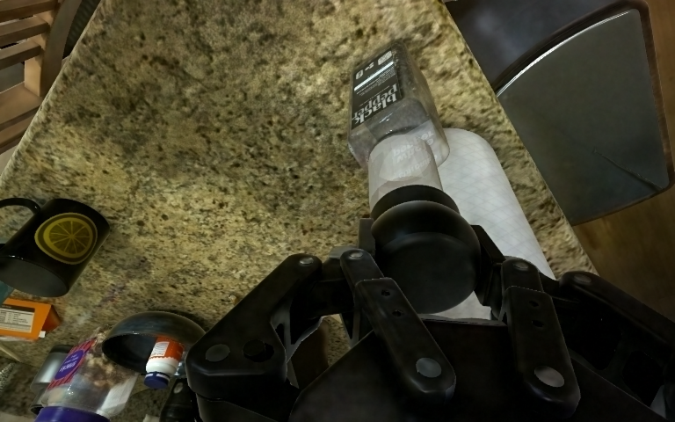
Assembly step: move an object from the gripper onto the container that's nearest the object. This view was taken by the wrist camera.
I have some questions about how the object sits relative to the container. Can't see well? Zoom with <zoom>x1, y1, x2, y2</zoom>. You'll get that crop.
<zoom>320, 140, 510, 330</zoom>
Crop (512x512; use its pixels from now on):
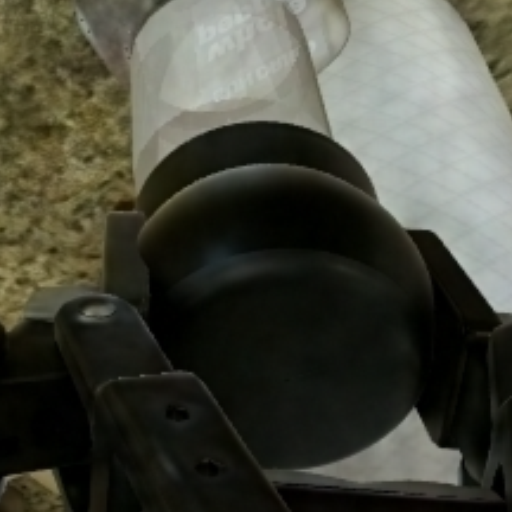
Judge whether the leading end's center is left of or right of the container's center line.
right
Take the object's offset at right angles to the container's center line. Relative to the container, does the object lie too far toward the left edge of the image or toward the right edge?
It lies too far toward the right edge.
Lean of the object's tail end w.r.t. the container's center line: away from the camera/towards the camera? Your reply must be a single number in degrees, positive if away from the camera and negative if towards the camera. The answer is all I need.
-12.3
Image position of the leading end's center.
[252, 228]
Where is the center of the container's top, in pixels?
[234, 176]
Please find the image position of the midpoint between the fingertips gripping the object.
[256, 260]
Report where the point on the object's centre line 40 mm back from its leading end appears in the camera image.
[277, 367]
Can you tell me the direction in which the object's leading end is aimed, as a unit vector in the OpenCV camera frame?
[0.09, -0.52, 0.85]
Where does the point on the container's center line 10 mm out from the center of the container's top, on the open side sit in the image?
[239, 210]
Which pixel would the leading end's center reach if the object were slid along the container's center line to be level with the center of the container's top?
[245, 177]
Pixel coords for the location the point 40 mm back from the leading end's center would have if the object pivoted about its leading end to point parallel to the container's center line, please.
[280, 402]
